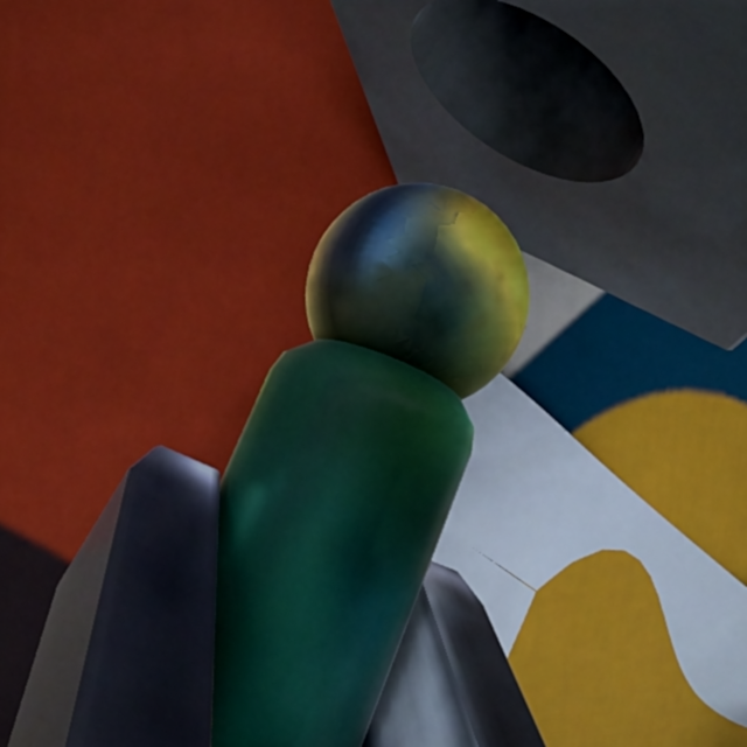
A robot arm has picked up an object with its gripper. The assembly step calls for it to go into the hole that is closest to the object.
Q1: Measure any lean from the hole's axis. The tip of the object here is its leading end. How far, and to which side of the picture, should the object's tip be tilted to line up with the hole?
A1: 9° to the right

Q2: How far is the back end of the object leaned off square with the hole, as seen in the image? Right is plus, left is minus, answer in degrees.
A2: 9°

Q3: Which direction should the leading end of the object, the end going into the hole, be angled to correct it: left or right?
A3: right

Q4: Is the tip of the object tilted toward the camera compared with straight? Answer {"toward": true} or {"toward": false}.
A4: {"toward": false}

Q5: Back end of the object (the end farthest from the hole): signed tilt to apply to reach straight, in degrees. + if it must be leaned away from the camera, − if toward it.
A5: 6°
